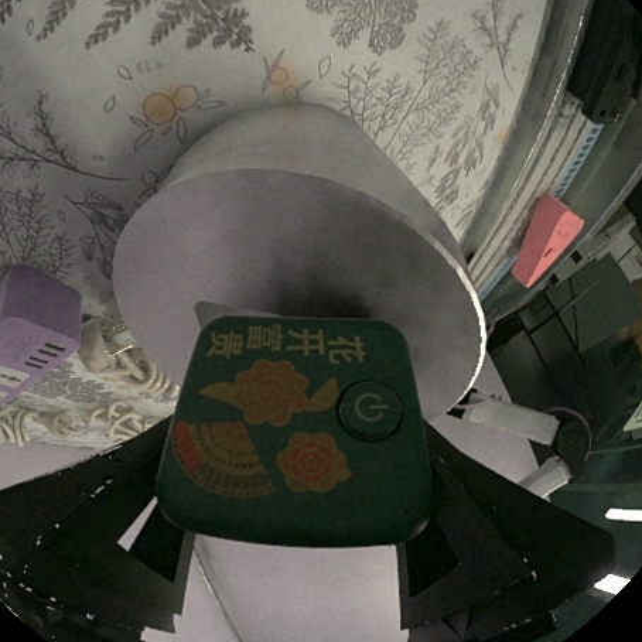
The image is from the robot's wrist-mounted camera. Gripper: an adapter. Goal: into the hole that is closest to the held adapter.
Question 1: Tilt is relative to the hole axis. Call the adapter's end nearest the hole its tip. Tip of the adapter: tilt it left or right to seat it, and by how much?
Right by 10.0°

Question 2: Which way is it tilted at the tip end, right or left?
left

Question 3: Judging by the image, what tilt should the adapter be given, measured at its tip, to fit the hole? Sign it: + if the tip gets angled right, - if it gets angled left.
10.0°

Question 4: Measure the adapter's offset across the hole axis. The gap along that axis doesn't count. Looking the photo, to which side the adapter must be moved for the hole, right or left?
Left

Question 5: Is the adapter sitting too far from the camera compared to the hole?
No

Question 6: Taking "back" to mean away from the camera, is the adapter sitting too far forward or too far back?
too far forward

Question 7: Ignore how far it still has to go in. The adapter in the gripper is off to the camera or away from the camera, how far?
To the camera, 12.7 mm.
